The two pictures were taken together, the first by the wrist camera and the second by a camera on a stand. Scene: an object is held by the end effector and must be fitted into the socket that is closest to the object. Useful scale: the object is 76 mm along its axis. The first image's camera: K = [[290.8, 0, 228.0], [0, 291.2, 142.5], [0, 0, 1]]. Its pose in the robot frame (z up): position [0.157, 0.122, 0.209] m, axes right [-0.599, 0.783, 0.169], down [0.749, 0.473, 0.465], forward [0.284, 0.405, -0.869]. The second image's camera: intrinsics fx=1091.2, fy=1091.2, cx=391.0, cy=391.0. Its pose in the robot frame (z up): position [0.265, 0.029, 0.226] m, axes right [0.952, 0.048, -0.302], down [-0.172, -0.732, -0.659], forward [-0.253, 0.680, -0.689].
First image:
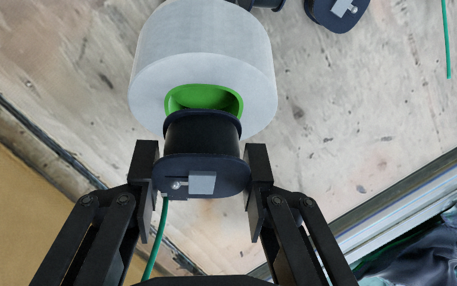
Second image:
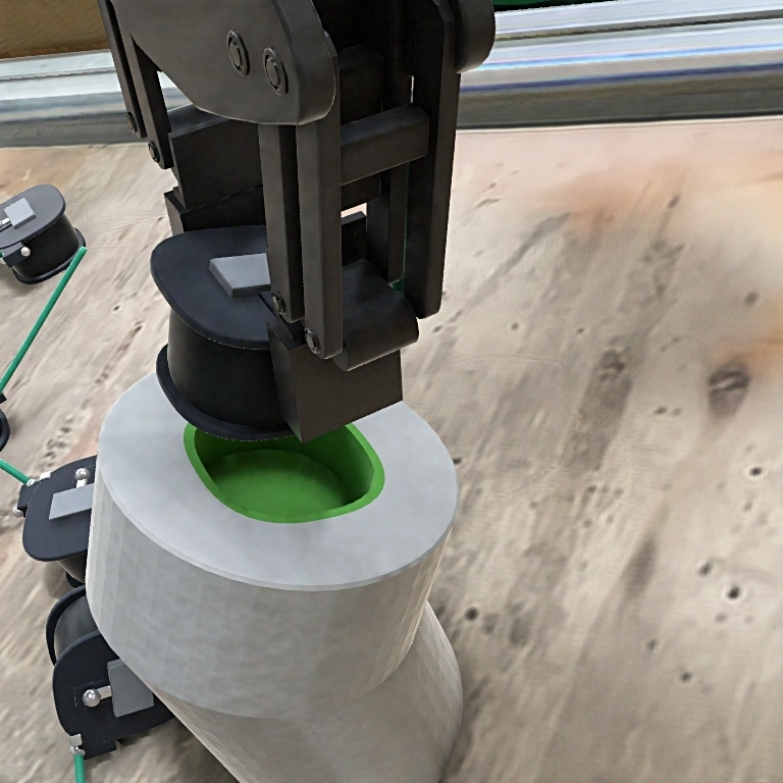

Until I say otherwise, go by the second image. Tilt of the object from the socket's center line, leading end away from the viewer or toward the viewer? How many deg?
away, 1 degree

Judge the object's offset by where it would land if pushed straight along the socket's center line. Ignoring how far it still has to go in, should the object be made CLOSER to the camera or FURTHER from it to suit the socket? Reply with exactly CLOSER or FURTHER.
FURTHER

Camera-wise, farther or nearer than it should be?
Nearer

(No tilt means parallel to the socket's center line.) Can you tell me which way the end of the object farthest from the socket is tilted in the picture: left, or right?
Left

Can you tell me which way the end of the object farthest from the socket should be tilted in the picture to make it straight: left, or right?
Right

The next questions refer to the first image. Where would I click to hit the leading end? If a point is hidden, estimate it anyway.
(202, 132)

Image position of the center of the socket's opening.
(203, 110)

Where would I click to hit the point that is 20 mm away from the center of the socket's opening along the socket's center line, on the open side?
(202, 147)

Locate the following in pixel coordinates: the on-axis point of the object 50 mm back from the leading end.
(199, 264)

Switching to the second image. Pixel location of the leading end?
(250, 383)

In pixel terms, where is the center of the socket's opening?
(285, 454)

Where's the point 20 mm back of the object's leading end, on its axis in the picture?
(265, 286)

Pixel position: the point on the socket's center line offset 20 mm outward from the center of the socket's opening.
(303, 369)

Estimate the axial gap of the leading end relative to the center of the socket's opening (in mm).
19.0 mm

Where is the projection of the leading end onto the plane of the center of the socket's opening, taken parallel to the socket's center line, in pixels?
(235, 465)

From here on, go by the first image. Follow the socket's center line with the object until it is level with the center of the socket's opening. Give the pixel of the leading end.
(203, 95)

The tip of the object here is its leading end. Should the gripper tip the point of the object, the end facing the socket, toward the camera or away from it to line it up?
Toward the camera

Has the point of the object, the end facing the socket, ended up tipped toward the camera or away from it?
Away from it

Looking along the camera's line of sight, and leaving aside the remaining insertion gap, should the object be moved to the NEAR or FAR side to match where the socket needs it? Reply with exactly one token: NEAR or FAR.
FAR
